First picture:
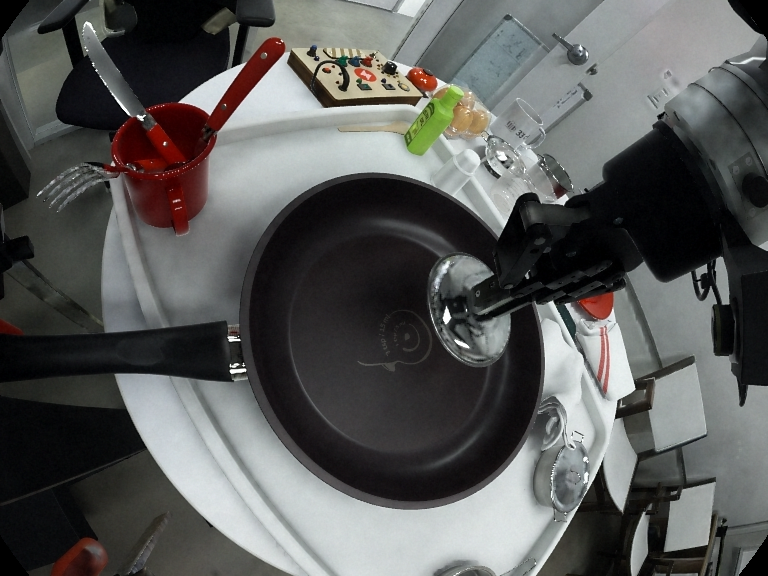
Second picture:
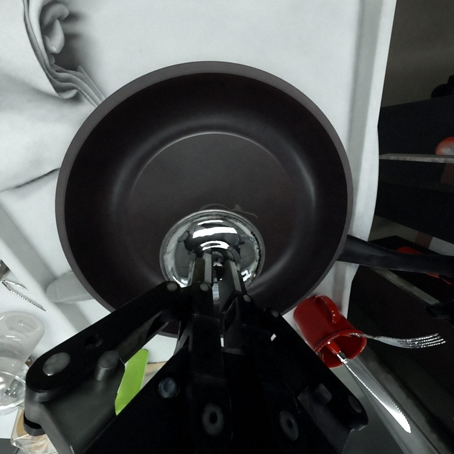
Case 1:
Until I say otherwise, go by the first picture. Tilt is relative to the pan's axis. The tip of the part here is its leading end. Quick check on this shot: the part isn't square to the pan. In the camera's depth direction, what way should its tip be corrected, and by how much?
Away from the camera, 2°
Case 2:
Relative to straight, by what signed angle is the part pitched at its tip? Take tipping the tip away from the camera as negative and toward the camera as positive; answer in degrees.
+2°
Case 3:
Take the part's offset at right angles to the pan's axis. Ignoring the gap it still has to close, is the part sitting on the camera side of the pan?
No
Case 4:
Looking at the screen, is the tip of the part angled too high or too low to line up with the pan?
Too high
